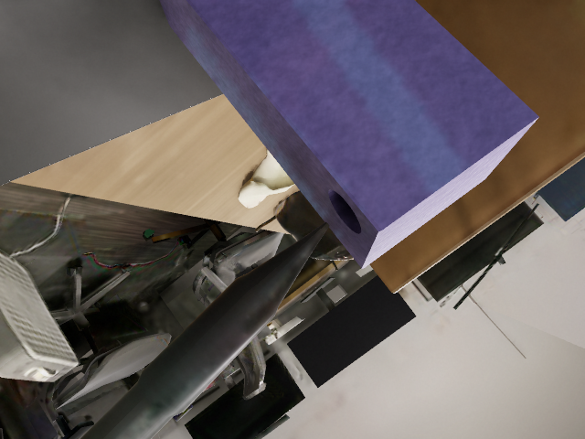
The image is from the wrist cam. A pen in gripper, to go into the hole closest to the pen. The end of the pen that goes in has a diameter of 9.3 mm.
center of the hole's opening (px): [344, 211]
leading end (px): [327, 224]
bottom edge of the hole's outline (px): [359, 233]
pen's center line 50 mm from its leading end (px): [147, 407]
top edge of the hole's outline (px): [329, 190]
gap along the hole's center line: 2.8 mm
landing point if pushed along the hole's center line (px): [338, 216]
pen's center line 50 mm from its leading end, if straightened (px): [116, 372]

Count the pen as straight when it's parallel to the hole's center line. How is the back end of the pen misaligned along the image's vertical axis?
Tilted down

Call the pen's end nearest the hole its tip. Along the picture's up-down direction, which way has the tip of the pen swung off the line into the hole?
Upward

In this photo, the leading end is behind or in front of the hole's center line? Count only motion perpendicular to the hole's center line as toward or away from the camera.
behind

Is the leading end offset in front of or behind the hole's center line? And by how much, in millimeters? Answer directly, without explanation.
behind, 5.9 mm
